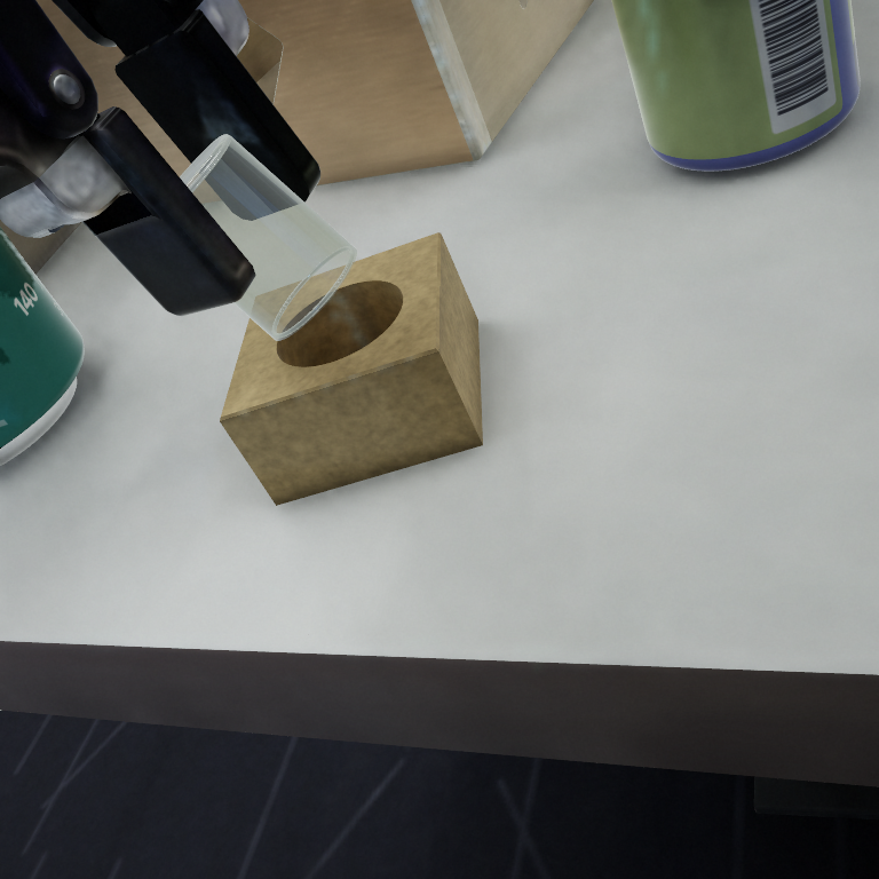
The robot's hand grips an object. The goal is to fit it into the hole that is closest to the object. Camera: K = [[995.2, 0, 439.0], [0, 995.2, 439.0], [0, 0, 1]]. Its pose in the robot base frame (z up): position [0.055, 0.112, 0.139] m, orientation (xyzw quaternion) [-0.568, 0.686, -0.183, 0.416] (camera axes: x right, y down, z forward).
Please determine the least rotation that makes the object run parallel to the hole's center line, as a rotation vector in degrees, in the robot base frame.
[22, -3, 0]
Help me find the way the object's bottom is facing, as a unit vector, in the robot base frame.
[-0.05, -0.37, -0.93]
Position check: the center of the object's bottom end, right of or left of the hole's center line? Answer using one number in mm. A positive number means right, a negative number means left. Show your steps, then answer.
Bottom at [314, 293], hole at [339, 322]
Gap along the axis ≈ 8.1 mm
Pushed straight in, it lands at [332, 326]
Its miss has a component of 8.0 px left
Scale that way ≈ 4.97 px/mm
Offset = 8.0 / 4.97 = 1.6 mm
Final answer: -1.6
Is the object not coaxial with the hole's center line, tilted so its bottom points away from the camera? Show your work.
If it were straight, the object would be seen about 65° from end-on
It's seen about 76° from end-on
Its rear end leans 76 - 65 = 11° away from the camera, so its bottom points toward the camera
Final answer: No
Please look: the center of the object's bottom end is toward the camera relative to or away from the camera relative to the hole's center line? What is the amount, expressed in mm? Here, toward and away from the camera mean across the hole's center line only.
Toward, 0.1 mm
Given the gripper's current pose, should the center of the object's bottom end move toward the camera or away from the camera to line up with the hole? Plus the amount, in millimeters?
Away, 0.1 mm
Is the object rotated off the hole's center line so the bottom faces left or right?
Right
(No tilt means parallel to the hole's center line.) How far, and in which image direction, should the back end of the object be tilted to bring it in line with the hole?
20° to the right
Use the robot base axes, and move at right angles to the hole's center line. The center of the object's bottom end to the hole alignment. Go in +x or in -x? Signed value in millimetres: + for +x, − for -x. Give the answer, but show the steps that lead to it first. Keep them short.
Move right ≈ 1.6 mm, along [0.32, -0.95, 0.00]
Move away from the camera ≈ 0.1 mm, along [0.95, 0.32, 0.00]
x: 1.6 × 0.32 + 0.1 × 0.95 = 0.6 mm
Final answer: 0.6
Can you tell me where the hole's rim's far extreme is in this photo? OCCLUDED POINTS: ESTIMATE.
[324, 295]
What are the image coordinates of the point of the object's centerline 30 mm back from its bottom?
[194, 186]
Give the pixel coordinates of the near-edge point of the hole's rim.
[355, 352]
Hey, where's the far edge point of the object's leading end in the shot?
[309, 277]
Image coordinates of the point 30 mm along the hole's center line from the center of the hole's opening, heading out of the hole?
[270, 192]
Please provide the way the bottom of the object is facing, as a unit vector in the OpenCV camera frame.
[0.69, 0.60, 0.42]
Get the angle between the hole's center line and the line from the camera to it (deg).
63 degrees
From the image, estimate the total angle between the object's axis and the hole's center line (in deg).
22 degrees
